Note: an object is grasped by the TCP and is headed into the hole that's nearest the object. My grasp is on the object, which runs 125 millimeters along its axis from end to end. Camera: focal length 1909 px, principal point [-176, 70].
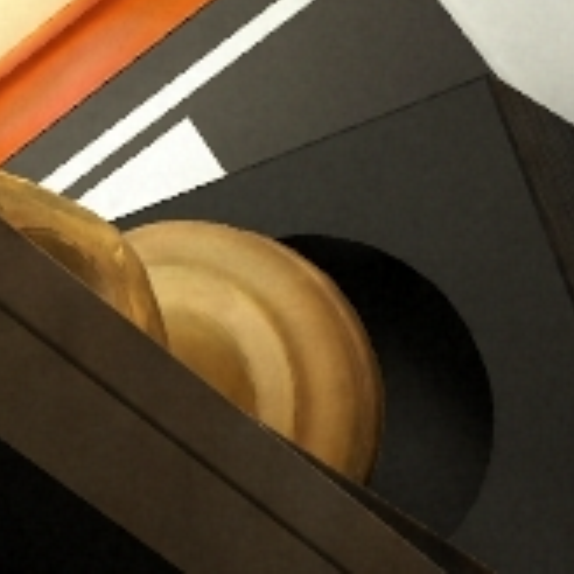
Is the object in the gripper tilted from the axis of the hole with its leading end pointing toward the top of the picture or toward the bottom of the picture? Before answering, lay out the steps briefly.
Leading end at [208, 406]
10 mm back along its center line: [170, 399]
If it were straight, that would be at [170, 405]
The difference has a component of 5.7 px toward the top of the picture
At about 10.35 px/mm, that's 5.7 / 10.35 = 0.6 mm
Its rear end leans asin(0.6 / 10) = 3° that way, so its leading end points toward the bottom of the picture
Final answer: Down
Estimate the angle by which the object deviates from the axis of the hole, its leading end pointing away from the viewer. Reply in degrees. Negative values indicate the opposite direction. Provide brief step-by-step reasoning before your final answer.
Leading end at [208, 406]
10 mm back along its center line: [170, 399]
If it were straight, that would be at [170, 405]
The difference has a component of 0.6 px toward the viewer
At about 9.58 px/mm, that's 0.6 / 9.58 = 0.1 mm
Its rear end leans asin(0.1 / 10) = 1° that way, so its leading end points away from the viewer
Final answer: 1
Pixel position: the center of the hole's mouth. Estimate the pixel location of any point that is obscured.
[312, 410]
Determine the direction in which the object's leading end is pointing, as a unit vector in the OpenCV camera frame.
[0.53, 0.21, 0.82]
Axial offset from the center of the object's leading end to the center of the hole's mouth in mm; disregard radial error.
33.1 mm
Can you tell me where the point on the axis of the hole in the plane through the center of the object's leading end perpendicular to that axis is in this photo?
[206, 406]
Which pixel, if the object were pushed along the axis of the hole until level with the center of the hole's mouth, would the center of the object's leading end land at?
[314, 409]
